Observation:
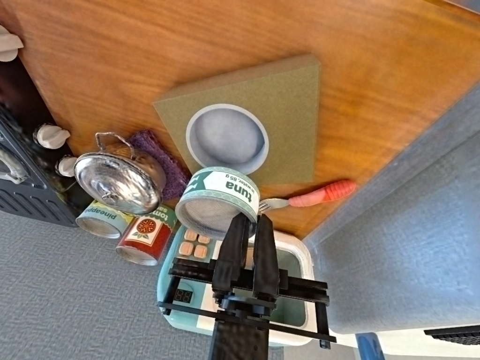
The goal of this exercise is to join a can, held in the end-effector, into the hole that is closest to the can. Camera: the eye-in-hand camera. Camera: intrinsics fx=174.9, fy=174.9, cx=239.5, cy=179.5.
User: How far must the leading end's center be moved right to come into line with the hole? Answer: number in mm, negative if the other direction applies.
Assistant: -9.7
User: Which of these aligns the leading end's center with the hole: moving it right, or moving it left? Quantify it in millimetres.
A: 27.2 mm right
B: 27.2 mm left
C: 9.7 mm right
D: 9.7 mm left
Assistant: D
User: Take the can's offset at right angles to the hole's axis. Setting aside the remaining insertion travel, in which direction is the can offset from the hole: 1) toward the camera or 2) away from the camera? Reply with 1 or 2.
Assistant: 2
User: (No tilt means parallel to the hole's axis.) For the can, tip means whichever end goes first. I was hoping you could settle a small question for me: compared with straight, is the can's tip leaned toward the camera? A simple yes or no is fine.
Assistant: Yes
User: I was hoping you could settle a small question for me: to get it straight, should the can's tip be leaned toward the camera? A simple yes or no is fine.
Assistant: No
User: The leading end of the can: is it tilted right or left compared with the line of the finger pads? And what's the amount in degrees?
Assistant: right, 1°
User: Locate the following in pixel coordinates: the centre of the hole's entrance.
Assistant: [226, 146]
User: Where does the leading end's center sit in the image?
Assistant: [224, 192]
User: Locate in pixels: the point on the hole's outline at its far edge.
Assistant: [220, 172]
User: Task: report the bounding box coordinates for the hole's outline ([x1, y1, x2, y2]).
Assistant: [189, 108, 264, 174]
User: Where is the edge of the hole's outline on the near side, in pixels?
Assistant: [236, 110]
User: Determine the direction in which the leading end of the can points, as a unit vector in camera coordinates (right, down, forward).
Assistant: [0.18, -0.72, 0.67]
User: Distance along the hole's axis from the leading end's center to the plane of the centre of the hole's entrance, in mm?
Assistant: 27.8 mm
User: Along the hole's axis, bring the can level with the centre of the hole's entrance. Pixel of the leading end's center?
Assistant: [230, 172]
